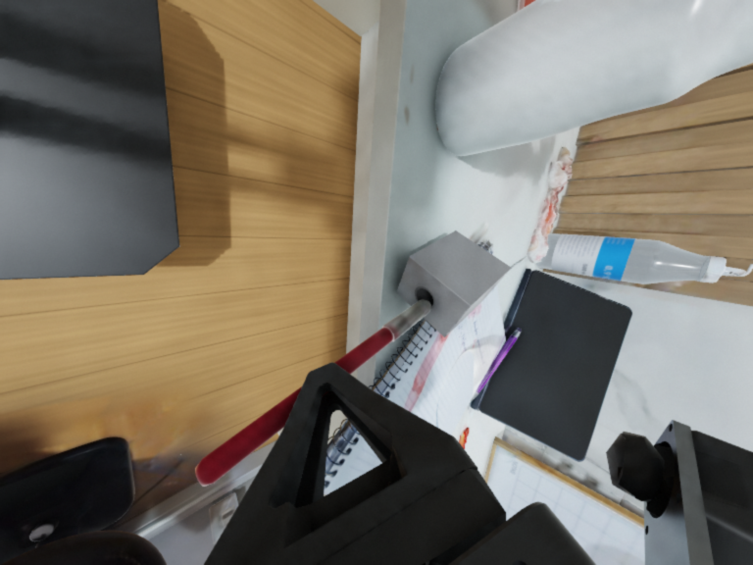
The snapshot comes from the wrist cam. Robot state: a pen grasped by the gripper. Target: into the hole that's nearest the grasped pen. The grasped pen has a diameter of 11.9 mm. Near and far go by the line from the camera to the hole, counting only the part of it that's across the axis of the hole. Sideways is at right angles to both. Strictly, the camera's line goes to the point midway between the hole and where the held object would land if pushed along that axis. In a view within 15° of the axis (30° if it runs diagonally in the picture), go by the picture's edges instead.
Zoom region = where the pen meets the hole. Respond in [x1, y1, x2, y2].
[380, 260, 480, 360]
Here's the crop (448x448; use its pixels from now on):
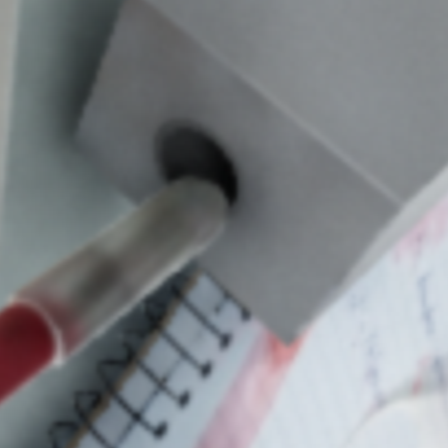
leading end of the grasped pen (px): (213, 194)
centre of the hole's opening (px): (197, 170)
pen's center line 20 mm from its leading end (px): (132, 256)
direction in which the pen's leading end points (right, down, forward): [0.74, -0.42, 0.53]
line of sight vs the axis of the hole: 50.2 degrees

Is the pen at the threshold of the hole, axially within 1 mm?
yes
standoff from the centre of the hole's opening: 0.7 mm
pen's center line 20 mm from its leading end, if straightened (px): (133, 257)
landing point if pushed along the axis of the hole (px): (215, 192)

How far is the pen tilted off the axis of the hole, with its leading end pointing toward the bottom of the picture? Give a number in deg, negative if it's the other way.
+0.3

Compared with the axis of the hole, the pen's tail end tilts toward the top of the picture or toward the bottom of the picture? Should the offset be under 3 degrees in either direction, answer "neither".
neither

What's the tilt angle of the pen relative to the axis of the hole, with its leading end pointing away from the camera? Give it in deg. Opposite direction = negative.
-0.2
